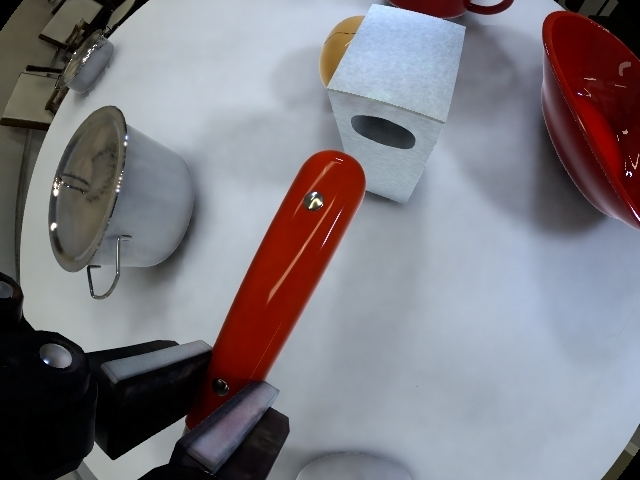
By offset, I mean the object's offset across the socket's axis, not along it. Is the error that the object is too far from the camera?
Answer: No

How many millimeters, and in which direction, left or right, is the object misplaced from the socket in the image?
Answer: 7.0 mm, left

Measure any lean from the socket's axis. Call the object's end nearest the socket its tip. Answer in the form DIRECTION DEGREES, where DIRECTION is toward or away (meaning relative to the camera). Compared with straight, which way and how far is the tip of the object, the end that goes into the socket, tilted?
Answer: away 6.4

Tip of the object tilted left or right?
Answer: Right
